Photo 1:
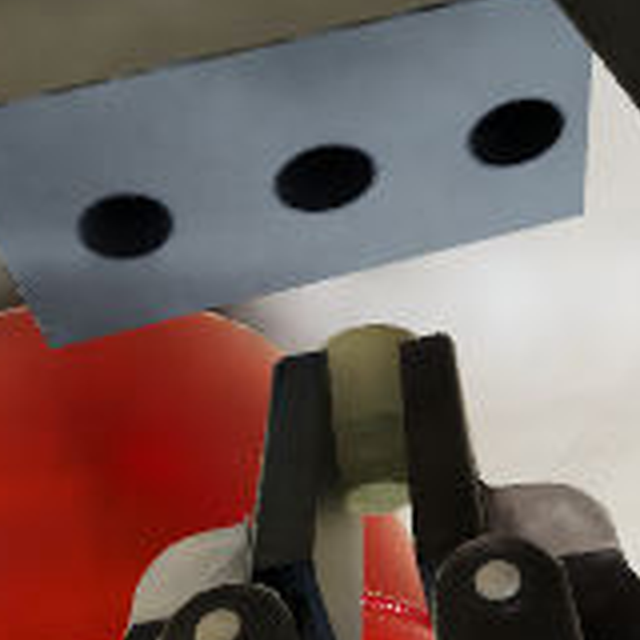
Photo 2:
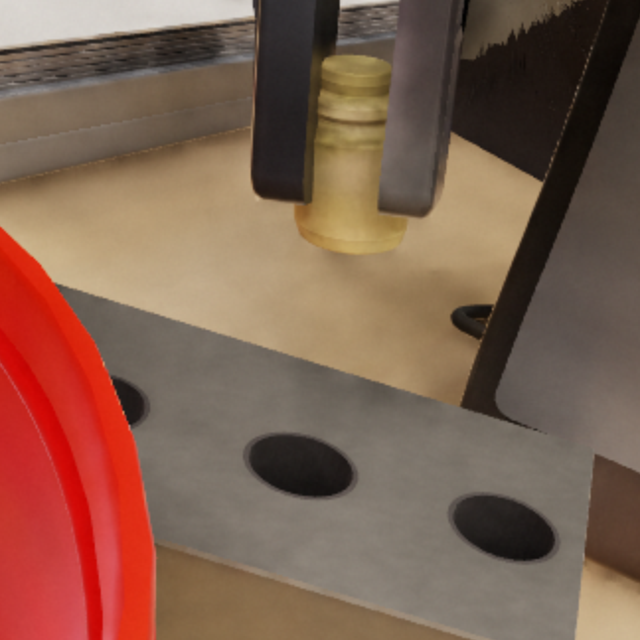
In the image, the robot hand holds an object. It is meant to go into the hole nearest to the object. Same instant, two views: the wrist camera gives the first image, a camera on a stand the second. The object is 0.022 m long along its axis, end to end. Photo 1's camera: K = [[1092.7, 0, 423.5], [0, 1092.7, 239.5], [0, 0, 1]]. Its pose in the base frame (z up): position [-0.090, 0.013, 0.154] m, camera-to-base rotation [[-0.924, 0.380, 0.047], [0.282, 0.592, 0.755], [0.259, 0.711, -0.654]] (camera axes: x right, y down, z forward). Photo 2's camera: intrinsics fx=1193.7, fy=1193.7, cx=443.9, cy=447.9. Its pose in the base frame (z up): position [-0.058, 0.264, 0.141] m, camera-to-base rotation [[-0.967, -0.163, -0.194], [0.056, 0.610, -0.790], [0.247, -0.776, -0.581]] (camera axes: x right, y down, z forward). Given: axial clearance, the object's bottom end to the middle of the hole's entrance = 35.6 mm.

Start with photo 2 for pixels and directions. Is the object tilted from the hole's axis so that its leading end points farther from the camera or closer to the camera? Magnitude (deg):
Closer, 3°

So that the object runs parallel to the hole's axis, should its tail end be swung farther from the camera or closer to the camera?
Closer

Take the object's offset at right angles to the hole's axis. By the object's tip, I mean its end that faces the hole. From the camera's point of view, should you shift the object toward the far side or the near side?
The near side

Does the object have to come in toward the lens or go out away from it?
in

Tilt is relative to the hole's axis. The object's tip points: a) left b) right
b

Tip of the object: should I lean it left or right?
Left.
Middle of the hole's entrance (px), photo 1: (325, 179)
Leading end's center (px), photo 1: (371, 349)
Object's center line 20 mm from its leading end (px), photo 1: (379, 485)
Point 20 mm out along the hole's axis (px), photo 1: (354, 275)
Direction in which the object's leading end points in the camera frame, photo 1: [-0.08, -0.72, 0.69]
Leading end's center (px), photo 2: (350, 236)
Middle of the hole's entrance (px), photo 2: (301, 465)
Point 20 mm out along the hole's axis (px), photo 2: (327, 350)
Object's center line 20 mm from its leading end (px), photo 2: (357, 80)
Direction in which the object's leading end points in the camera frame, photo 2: [-0.08, 0.83, 0.54]
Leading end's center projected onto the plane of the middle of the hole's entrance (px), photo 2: (301, 450)
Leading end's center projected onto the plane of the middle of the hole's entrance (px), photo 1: (317, 165)
